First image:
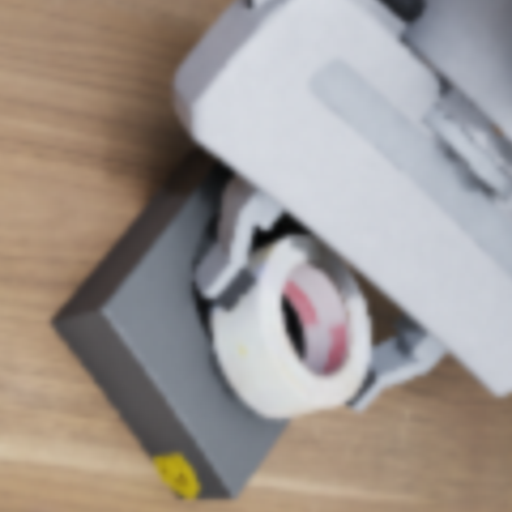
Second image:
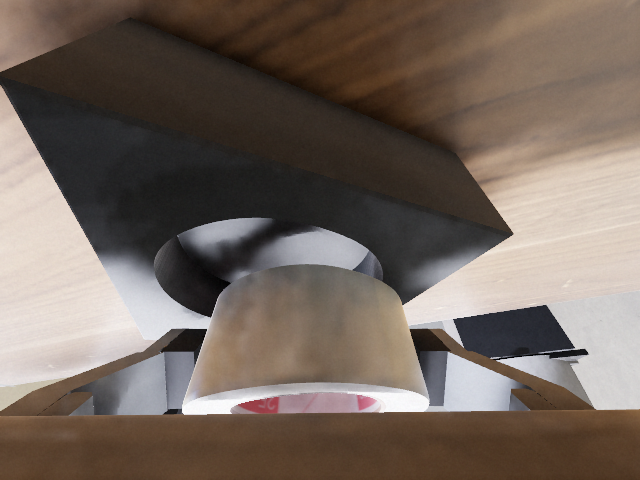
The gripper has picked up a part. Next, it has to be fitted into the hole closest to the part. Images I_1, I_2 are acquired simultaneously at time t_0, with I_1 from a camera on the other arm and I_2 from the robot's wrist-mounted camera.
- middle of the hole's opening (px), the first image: (255, 290)
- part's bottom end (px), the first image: (269, 337)
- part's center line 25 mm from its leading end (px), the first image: (312, 322)
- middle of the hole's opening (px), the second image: (275, 291)
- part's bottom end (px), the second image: (309, 320)
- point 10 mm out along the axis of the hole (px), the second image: (273, 321)
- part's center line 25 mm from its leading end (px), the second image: (309, 400)
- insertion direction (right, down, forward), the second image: [-0.04, -0.78, 0.62]
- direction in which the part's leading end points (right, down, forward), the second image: [-0.02, -0.70, 0.71]
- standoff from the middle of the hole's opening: 4.3 mm
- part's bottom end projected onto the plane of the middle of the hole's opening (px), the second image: (309, 309)
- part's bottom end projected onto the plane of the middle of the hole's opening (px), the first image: (262, 338)
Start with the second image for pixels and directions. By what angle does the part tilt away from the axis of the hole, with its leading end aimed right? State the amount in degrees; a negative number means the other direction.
+2
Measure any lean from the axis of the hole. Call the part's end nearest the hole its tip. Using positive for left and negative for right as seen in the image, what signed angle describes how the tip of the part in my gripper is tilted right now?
-2°
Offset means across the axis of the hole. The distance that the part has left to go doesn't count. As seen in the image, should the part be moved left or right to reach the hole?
Left
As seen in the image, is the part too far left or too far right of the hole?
Too far right
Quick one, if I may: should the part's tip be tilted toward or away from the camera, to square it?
Toward
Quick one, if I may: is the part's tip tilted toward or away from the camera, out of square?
Away
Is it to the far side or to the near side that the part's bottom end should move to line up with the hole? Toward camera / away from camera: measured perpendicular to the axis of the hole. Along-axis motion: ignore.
near side
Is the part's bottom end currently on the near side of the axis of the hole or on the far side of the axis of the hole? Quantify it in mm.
far side, 15.1 mm
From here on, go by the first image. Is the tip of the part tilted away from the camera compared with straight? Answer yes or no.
no
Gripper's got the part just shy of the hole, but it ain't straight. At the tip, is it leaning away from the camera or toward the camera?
Toward
